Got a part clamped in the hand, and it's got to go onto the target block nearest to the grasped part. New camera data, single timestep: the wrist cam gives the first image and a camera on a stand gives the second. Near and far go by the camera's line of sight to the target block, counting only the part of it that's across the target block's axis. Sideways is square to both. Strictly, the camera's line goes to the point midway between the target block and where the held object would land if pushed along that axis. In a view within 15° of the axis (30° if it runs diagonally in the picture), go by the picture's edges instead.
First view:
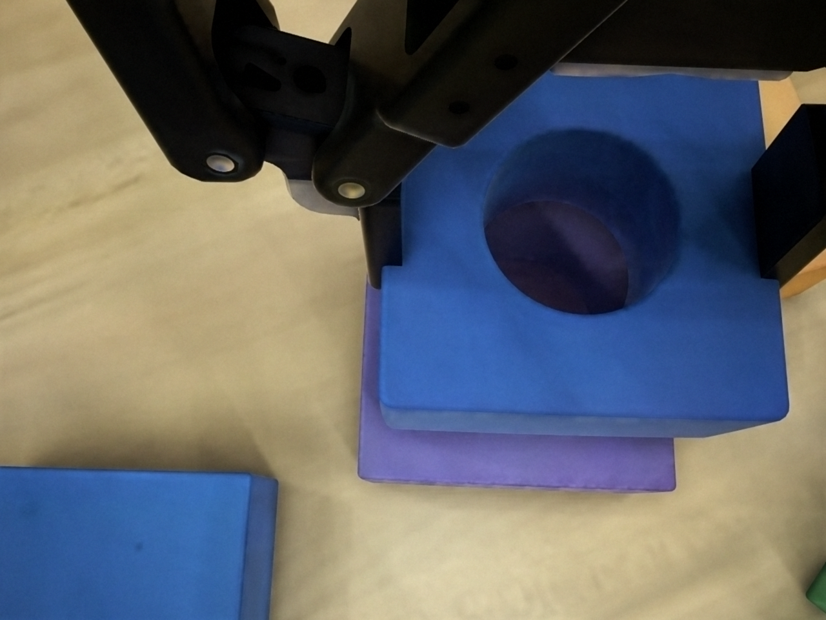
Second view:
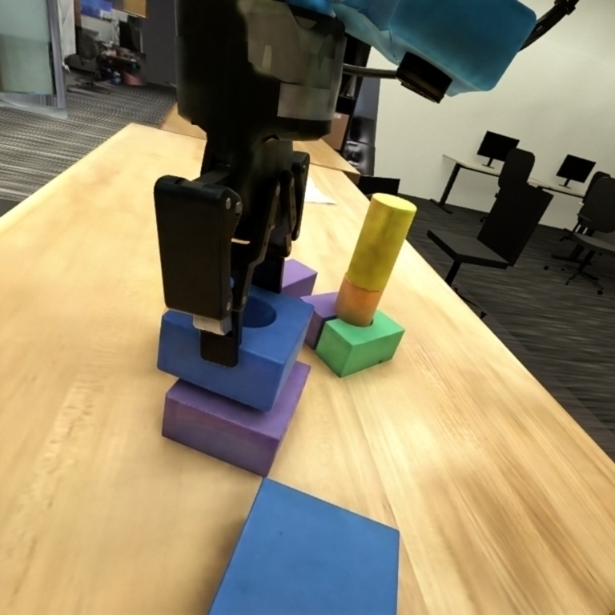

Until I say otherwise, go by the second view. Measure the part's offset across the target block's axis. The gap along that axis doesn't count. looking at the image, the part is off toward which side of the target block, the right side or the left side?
the left side
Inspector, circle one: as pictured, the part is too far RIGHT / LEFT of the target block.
Left
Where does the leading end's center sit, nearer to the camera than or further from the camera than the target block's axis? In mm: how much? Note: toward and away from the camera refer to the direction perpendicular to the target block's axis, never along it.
8.8 mm further
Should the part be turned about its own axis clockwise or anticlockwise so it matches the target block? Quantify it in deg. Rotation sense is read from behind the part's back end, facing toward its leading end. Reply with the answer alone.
0°
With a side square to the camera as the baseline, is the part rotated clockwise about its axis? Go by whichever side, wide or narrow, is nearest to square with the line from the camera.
yes
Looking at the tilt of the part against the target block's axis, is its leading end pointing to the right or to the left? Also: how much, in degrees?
0°
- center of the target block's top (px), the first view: (516, 331)
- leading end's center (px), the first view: (546, 276)
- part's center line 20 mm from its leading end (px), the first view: (561, 248)
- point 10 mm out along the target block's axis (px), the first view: (521, 321)
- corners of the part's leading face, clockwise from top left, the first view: (394, 128), (694, 137), (715, 440), (381, 430)
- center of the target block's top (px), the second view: (246, 377)
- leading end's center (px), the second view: (236, 356)
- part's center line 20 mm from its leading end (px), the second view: (241, 332)
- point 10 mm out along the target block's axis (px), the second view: (249, 366)
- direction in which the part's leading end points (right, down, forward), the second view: [-0.25, 0.83, 0.49]
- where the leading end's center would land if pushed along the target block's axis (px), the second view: (234, 366)
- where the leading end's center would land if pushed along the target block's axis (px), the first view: (540, 287)
